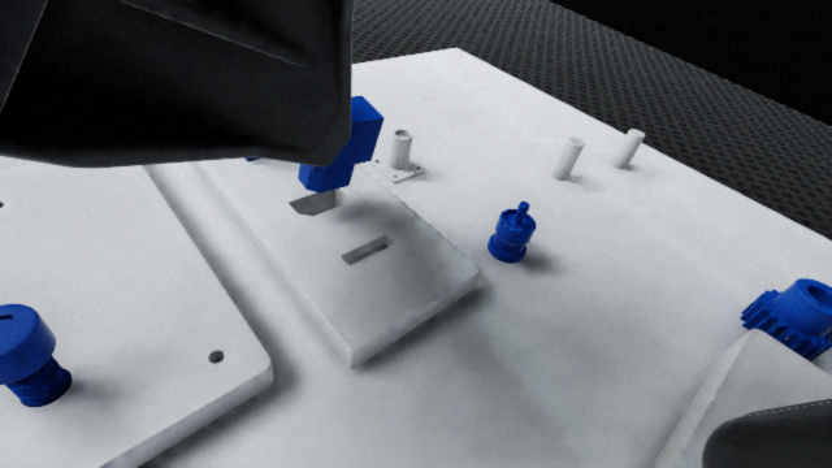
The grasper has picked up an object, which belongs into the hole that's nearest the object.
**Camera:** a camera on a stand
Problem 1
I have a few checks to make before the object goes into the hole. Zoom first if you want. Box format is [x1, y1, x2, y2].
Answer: [230, 110, 380, 260]
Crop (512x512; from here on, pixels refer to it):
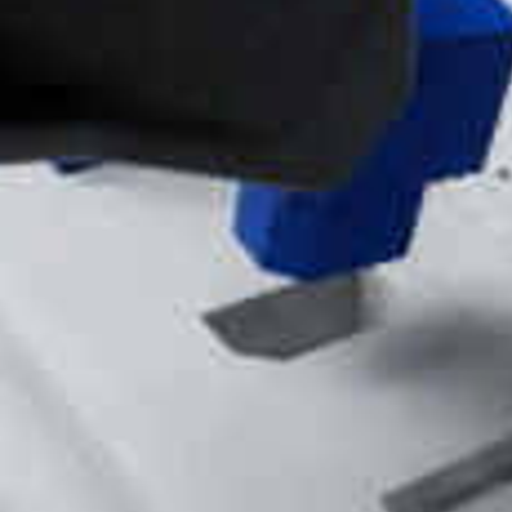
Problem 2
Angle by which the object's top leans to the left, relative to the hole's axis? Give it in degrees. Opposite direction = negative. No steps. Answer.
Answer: -9
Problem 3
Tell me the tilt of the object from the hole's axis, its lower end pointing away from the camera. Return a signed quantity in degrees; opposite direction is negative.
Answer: 4
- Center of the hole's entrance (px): (311, 312)
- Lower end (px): (333, 241)
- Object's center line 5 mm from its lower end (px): (343, 201)
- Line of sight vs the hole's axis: 51°
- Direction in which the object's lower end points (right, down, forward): [-0.32, 0.66, 0.68]
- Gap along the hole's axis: 9.1 mm
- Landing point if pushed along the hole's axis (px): (333, 316)
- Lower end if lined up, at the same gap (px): (310, 237)
